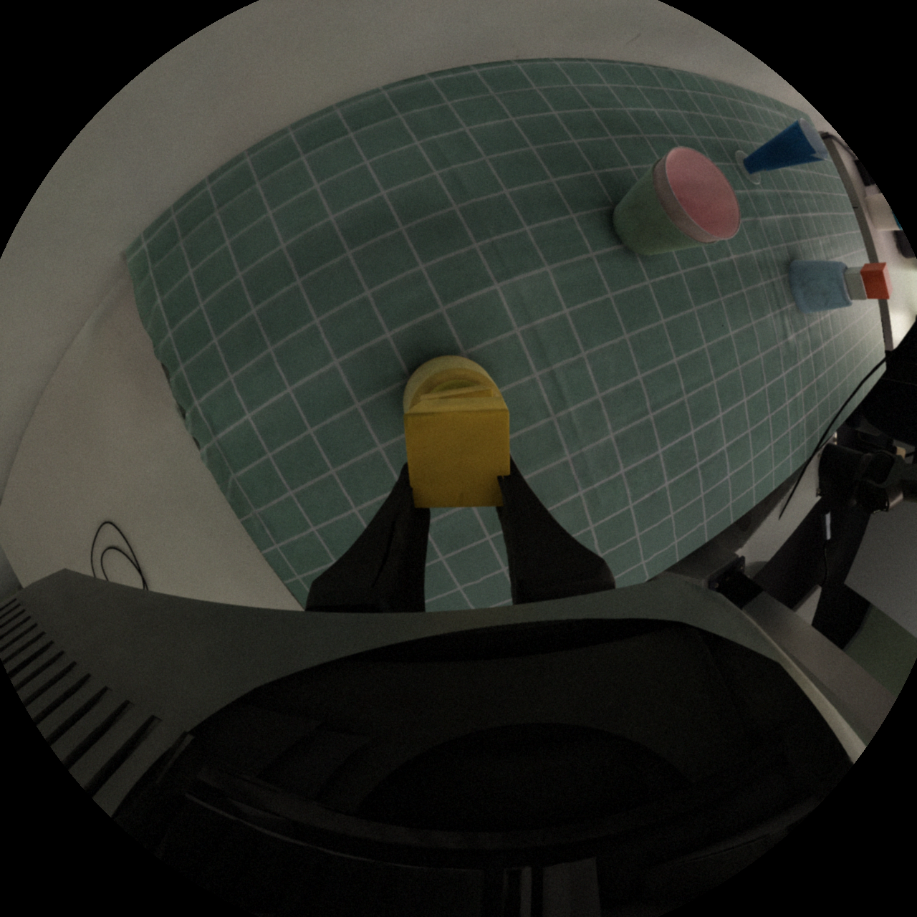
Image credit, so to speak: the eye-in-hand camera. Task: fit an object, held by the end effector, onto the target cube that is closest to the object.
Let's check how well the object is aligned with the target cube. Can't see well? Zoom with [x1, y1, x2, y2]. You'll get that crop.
[380, 350, 530, 500]
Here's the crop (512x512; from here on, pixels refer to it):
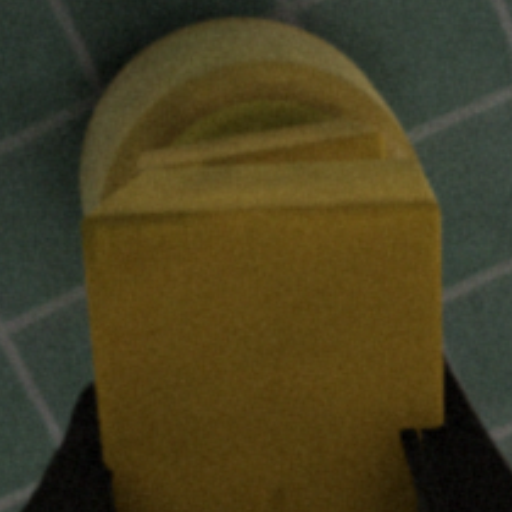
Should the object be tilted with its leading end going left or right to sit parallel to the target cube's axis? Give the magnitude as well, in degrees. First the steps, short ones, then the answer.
Leading end at (285, 297)
30 mm back along its center line: (269, 367)
If it were straight, that would be at (311, 357)
The difference has a component of 41.1 px left
At about 9.74 px/mm, that's 41.1 / 9.74 = 4.2 mm
Its rear end leans asin(4.2 / 30) = 8° that way, so its leading end points right
Answer: Left, 8°
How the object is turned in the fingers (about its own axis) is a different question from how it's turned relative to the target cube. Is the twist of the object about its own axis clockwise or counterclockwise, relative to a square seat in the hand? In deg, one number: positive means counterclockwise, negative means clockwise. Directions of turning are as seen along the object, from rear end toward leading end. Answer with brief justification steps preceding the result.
Across its leading end, its midline runs from (149, 302) to (422, 292)
Square in the fingers, that would run from (151, 313) to (421, 280)
So it's rolled about 5° clockwise
Answer: -5
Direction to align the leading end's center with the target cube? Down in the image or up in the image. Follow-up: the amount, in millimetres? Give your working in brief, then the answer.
Leading end at (285, 297), target cube at (277, 273)
Gap along the axis ≈ 13.2 mm
Pushed straight on, it lands at (276, 277)
Its miss has a component of 3.8 px down in the image
Scale that way ≈ 7.16 px/mm
Offset = 3.8 / 7.16 = 0.5 mm
Answer: Up, 0.5 mm
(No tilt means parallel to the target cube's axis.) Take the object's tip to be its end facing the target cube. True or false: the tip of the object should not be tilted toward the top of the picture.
True
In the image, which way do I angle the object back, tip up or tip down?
Tip down
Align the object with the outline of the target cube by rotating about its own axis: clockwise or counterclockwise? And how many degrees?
Counterclockwise, 6°
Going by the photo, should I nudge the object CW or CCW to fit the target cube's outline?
Nudge it 6° CCW.
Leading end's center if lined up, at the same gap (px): (286, 293)
